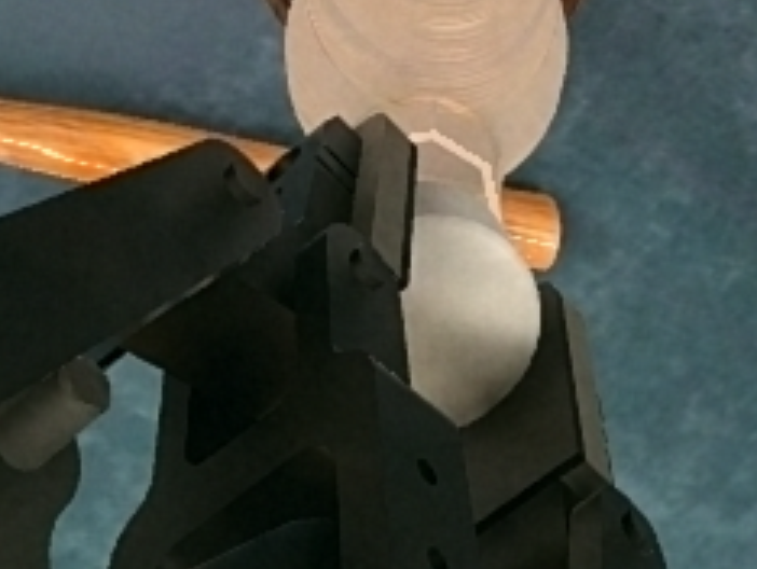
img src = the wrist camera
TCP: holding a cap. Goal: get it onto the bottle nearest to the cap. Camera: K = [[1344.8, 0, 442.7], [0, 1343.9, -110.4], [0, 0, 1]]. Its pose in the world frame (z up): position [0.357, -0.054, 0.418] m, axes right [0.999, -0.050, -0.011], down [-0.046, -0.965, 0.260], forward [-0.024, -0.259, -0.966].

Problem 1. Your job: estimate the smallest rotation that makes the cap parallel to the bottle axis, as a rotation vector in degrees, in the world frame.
[7, -12, 0]

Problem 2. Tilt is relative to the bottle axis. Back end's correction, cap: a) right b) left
b

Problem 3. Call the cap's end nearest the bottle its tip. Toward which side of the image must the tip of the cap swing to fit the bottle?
Right

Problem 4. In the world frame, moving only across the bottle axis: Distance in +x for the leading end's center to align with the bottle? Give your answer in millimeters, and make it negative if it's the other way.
1.0

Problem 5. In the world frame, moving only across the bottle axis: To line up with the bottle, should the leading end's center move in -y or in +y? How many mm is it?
+y, 6.5 mm

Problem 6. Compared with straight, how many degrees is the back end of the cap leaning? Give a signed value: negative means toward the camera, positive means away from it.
-8°

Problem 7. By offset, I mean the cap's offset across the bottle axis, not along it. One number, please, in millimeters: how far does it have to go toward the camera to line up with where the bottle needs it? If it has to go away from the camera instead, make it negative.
+6.6 mm

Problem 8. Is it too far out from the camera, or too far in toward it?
Too far out from the camera, 6.6 mm.
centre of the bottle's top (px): (418, 207)
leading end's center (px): (411, 284)
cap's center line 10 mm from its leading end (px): (424, 316)
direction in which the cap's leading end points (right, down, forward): [-0.19, -0.13, 0.97]
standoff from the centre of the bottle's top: 10.1 mm
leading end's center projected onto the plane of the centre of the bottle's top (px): (414, 247)
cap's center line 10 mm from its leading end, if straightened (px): (409, 325)
